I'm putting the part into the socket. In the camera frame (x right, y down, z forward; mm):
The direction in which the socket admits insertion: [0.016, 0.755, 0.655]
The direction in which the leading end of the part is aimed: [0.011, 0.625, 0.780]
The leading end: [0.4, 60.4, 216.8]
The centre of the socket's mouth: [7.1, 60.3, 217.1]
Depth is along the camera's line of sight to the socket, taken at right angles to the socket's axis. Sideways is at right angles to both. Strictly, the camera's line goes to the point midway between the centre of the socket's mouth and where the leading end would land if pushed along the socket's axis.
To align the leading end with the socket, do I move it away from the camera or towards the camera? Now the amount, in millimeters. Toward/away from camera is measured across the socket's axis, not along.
away, 0.3 mm
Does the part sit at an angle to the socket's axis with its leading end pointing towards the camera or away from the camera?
away
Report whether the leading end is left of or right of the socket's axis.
left
